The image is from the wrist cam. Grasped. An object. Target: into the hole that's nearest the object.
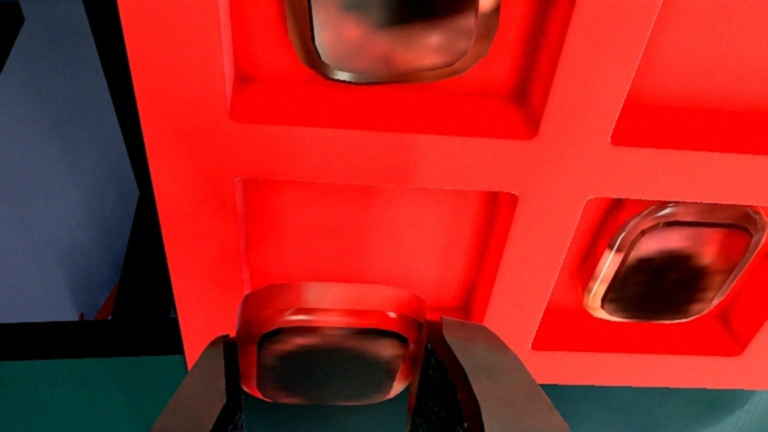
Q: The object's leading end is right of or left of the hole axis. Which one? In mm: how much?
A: left, 7.9 mm

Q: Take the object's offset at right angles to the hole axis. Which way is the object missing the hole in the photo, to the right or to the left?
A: It's missing it to the left.

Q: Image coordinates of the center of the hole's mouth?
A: [370, 275]

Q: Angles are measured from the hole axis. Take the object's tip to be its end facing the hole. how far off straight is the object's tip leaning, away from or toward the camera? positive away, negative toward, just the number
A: -9°

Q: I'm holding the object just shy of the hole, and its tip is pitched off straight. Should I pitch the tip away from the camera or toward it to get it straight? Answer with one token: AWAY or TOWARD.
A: AWAY

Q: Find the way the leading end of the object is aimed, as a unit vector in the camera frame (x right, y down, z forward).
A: [-0.03, -0.83, 0.55]

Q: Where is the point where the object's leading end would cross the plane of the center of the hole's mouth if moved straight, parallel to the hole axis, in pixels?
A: [330, 255]

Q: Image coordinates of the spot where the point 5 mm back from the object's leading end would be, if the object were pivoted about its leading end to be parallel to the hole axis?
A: [329, 346]

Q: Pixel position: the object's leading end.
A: [329, 323]

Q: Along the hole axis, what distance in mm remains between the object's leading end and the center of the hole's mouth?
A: 16.0 mm

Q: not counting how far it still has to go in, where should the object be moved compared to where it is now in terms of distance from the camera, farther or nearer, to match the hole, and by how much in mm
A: farther, 6.6 mm
